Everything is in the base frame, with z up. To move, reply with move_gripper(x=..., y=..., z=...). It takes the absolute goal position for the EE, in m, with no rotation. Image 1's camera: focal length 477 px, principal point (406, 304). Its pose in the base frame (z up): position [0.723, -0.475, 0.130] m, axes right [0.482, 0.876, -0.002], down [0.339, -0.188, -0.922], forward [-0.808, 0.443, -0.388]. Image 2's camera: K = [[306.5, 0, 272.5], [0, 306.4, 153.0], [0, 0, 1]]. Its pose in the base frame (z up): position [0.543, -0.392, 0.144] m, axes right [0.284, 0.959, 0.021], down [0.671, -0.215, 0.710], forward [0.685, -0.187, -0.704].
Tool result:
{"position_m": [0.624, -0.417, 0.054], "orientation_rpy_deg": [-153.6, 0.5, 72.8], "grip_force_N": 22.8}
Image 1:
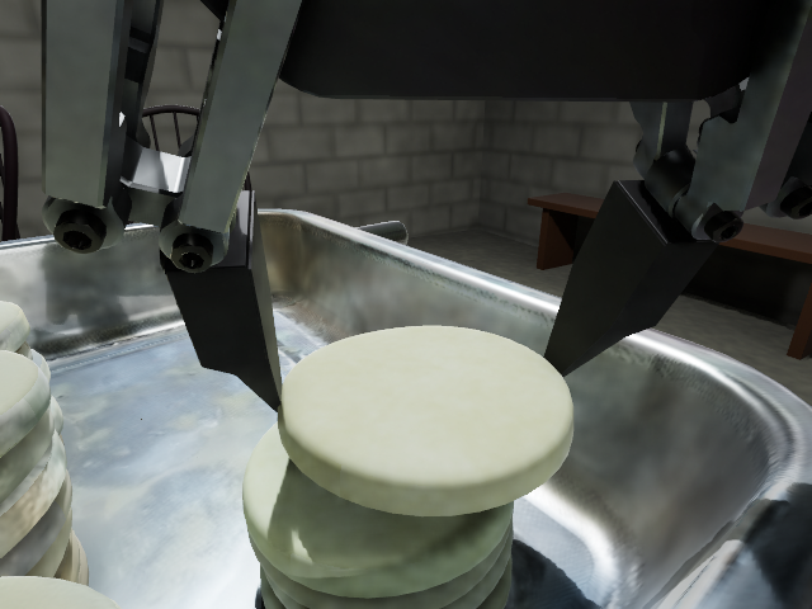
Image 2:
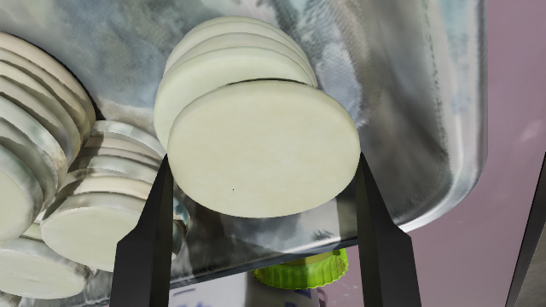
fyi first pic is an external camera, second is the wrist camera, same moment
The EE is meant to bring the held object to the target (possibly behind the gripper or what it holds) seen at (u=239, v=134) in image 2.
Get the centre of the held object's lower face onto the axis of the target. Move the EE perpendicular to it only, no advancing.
move_gripper(x=0.620, y=-0.427, z=0.054)
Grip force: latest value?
22.8 N
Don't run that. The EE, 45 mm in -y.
move_gripper(x=0.624, y=-0.462, z=0.054)
